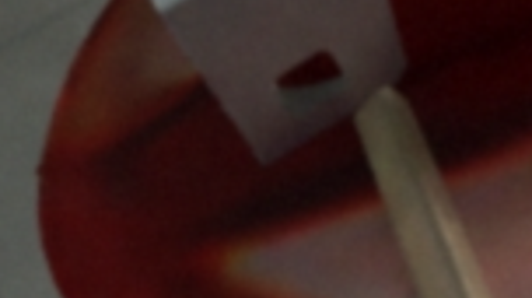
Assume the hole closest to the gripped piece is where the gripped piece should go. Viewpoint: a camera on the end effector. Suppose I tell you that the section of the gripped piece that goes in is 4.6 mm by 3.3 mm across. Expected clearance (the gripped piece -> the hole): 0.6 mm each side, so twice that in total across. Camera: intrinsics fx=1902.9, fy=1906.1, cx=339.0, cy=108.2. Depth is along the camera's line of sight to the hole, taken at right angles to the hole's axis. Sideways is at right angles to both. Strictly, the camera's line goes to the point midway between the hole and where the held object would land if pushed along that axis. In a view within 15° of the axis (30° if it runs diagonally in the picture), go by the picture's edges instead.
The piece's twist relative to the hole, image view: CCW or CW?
CCW
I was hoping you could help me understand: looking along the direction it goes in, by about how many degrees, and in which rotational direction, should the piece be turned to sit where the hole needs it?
16.9° clockwise
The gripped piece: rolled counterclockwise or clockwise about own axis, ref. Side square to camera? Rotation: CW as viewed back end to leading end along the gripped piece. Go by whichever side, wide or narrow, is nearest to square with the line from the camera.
Counterclockwise
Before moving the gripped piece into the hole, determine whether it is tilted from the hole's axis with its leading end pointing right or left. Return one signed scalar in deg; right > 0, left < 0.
5.3
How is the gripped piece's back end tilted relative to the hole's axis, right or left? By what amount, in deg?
Left, 5.3°
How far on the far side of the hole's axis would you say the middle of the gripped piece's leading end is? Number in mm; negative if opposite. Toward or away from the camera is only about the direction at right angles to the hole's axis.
4
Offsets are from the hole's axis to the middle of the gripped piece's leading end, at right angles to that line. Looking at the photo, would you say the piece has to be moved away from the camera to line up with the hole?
No
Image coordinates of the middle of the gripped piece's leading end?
x=381, y=111
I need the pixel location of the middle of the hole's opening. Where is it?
x=310, y=83
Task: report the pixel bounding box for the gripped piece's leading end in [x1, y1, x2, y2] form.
[350, 83, 411, 138]
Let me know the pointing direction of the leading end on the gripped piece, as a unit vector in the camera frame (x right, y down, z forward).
[-0.18, -0.49, 0.85]
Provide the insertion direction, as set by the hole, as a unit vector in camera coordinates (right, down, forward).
[-0.26, -0.45, 0.85]
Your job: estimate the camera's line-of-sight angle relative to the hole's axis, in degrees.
30.3°
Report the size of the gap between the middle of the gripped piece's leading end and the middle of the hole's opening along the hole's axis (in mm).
3 mm
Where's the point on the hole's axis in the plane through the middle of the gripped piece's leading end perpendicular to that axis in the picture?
x=319, y=99
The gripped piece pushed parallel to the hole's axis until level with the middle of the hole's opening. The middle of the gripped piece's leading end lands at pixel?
x=371, y=95
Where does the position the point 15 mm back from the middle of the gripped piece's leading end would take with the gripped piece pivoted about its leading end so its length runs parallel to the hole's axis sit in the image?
x=432, y=194
